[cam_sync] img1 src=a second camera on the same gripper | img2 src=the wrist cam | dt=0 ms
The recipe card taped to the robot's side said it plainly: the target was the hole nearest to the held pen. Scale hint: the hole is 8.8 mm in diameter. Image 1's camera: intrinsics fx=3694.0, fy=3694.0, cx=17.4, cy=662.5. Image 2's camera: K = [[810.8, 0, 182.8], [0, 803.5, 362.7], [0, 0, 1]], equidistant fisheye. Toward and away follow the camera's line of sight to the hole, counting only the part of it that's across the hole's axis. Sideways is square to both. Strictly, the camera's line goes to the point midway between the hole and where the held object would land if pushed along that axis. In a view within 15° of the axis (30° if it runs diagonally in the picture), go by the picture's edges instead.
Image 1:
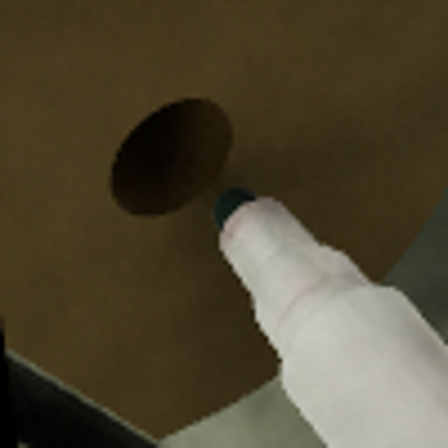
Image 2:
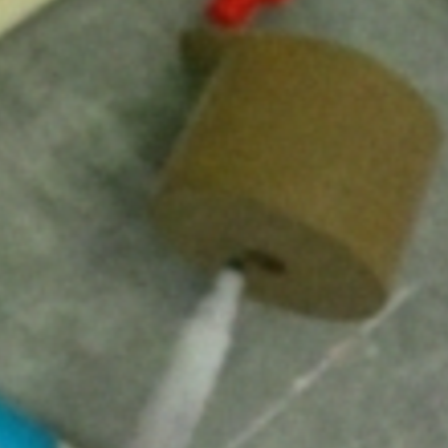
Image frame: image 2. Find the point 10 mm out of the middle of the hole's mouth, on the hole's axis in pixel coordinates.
(244, 307)
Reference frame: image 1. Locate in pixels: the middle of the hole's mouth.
(171, 158)
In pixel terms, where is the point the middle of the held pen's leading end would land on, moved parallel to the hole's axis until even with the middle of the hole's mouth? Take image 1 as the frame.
(223, 192)
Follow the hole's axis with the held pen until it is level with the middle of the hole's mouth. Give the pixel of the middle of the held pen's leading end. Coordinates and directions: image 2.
(240, 258)
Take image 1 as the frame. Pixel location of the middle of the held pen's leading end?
(226, 196)
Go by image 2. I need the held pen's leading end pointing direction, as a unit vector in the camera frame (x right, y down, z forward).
[0.39, -0.88, 0.27]
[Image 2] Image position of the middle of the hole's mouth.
(264, 261)
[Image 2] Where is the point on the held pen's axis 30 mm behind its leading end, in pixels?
(178, 399)
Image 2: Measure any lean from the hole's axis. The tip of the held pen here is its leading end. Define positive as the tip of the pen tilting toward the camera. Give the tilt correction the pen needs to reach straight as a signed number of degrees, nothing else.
3
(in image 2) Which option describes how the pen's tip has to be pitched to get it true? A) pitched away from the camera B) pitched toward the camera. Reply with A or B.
B
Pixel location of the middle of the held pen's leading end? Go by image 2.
(239, 260)
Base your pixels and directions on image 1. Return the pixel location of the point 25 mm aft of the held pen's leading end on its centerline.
(422, 440)
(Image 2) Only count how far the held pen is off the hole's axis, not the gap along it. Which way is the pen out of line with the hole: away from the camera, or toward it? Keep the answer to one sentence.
It is out of line away from the camera.
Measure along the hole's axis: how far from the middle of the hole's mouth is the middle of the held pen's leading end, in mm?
0 mm
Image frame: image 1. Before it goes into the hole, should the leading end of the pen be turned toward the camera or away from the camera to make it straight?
toward
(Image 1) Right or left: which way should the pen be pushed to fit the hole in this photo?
It should be pushed to the left.
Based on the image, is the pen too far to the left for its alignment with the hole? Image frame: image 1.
No
